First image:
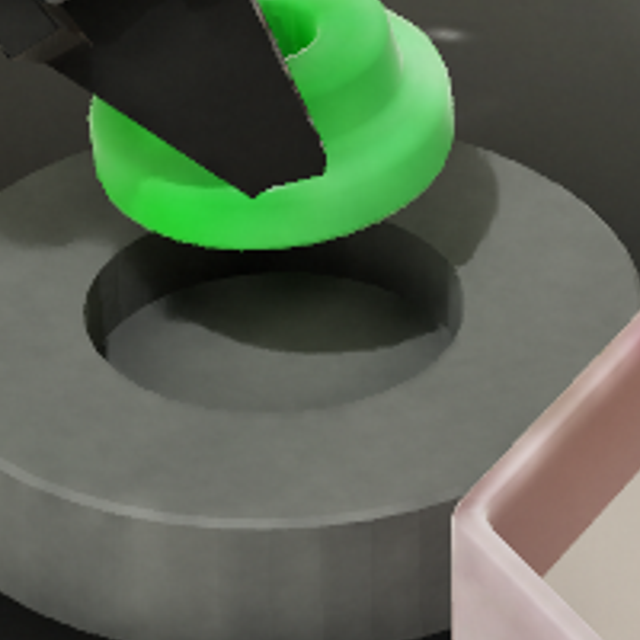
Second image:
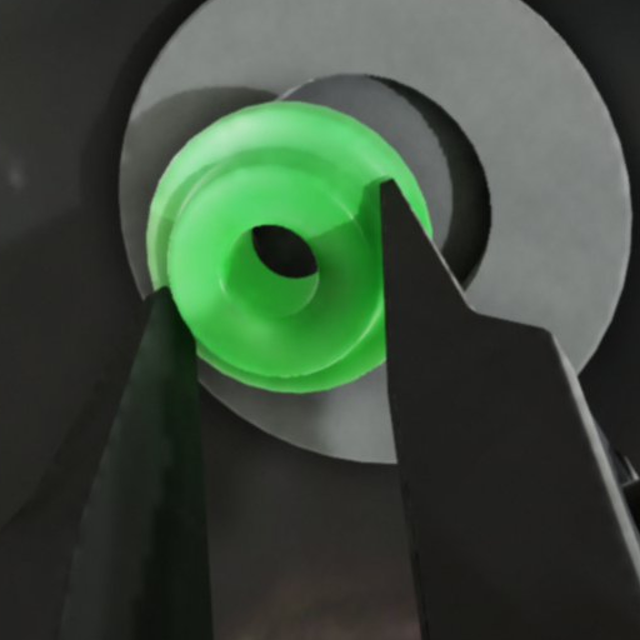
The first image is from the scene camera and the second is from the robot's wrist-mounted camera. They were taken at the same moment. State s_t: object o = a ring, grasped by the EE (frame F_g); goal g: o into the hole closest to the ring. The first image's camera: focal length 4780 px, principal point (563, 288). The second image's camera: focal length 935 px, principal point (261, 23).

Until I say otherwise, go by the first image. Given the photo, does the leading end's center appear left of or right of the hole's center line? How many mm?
1 mm right

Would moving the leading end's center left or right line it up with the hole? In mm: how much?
1 mm left

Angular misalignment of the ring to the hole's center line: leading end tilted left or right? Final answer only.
Right

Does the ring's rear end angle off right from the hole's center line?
No

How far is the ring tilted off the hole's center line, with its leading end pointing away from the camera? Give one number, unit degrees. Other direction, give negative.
3

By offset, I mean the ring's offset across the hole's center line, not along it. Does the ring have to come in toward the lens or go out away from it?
in

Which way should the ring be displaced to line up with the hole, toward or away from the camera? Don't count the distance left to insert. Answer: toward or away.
toward
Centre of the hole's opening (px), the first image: (274, 305)
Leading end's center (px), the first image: (275, 147)
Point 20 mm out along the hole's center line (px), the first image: (268, 119)
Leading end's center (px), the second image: (292, 237)
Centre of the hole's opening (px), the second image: (354, 206)
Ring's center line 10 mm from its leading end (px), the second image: (275, 264)
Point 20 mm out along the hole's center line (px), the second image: (320, 243)
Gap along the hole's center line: 14 mm
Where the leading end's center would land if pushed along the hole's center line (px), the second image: (319, 211)
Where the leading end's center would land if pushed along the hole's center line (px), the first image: (279, 276)
